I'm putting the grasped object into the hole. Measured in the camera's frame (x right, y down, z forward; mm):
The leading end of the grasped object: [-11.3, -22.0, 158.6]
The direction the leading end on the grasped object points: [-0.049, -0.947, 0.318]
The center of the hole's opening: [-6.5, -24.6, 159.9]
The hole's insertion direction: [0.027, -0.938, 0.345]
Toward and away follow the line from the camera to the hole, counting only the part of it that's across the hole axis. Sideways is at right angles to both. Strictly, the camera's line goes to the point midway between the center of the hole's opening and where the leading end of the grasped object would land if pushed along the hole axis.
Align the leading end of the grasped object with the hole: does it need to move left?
No
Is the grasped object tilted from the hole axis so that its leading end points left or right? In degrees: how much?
4 deg left
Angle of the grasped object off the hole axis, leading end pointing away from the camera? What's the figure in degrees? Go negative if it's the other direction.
-1
